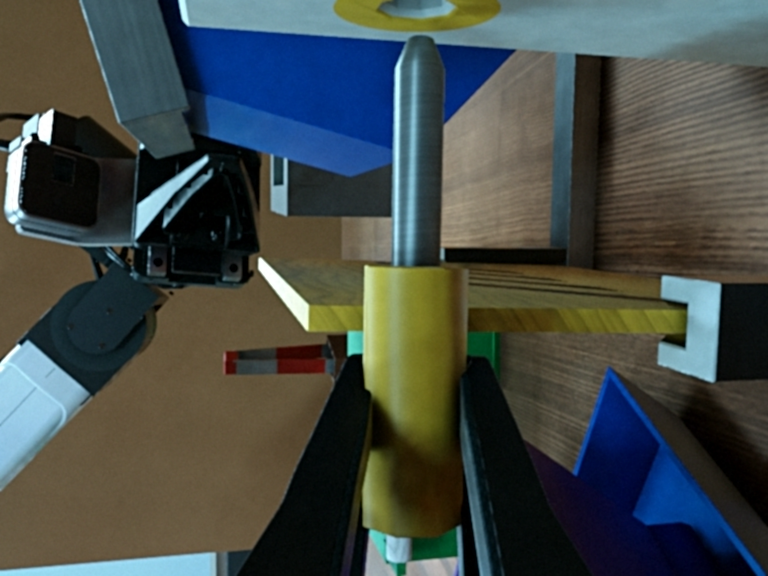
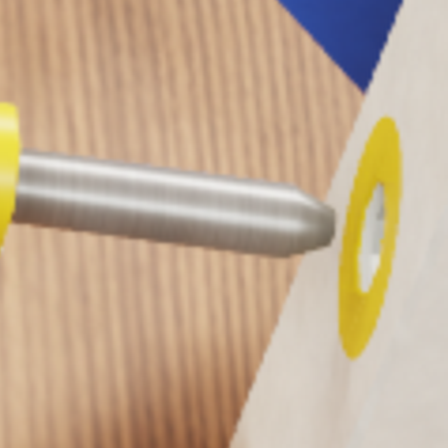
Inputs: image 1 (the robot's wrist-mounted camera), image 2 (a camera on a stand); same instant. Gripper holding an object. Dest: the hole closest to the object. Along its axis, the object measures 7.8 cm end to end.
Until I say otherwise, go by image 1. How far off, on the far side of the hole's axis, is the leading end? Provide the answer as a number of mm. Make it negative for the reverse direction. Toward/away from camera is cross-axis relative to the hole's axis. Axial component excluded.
2
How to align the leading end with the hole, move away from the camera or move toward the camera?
toward
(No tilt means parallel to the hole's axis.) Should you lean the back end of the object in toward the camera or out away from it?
away
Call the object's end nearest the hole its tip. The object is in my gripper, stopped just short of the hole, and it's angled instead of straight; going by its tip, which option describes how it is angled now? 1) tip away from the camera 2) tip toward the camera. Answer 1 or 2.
1
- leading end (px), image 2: [332, 227]
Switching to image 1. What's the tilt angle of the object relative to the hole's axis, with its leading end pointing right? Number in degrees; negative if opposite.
0
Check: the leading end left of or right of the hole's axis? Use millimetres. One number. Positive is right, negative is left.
1
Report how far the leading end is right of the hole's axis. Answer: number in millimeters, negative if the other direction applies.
1
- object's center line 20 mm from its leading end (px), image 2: [150, 203]
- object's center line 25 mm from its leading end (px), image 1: [417, 196]
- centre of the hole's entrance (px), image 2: [369, 237]
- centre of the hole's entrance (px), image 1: [416, 10]
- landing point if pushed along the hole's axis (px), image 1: [421, 14]
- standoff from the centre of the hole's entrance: 4 mm
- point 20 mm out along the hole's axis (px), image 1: [414, 140]
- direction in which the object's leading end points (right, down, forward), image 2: [0.98, 0.12, 0.17]
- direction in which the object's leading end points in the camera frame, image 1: [0.02, -1.00, -0.06]
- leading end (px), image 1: [420, 37]
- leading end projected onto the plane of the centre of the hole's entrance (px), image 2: [366, 232]
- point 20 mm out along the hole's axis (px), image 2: [186, 210]
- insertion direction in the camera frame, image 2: [0.98, 0.14, 0.14]
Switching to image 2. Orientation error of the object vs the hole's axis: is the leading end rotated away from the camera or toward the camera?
away
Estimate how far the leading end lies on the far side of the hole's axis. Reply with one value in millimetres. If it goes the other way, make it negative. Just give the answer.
2
